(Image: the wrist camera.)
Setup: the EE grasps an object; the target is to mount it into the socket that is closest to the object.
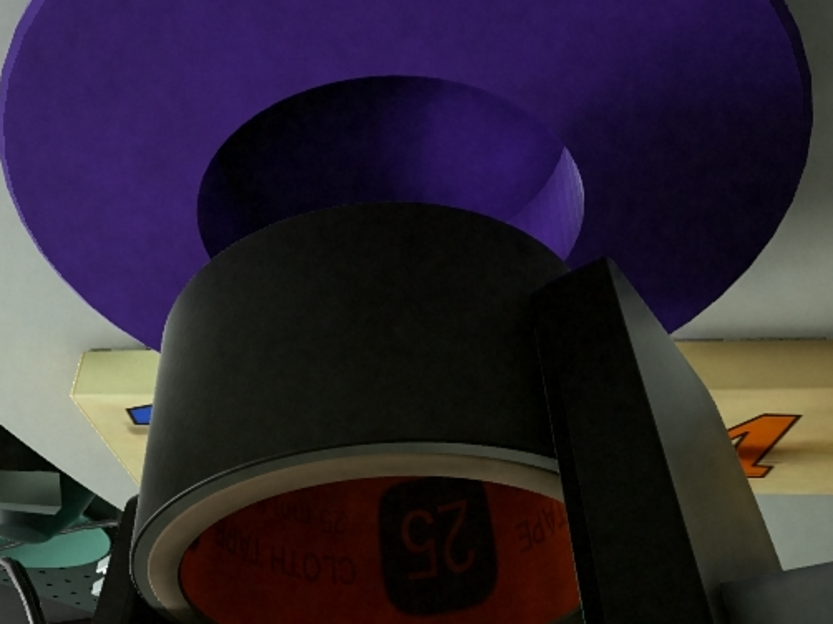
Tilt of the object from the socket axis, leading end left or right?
Left
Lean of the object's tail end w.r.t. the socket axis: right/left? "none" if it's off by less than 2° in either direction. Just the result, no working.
Right
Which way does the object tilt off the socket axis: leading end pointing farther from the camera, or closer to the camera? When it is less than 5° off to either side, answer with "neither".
Farther
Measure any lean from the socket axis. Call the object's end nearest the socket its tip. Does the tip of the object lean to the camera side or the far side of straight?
It leans to the far side, by 7°.
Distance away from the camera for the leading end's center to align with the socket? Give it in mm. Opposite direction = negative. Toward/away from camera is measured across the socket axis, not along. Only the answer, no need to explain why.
0.8
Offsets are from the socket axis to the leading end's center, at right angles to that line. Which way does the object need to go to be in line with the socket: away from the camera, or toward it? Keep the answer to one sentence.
It needs to go away from the camera.
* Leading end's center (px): (373, 362)
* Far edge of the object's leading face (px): (373, 472)
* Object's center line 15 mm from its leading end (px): (380, 482)
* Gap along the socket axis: 19.6 mm
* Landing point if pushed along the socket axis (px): (376, 228)
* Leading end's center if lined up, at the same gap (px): (382, 365)
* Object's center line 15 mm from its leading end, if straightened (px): (370, 490)
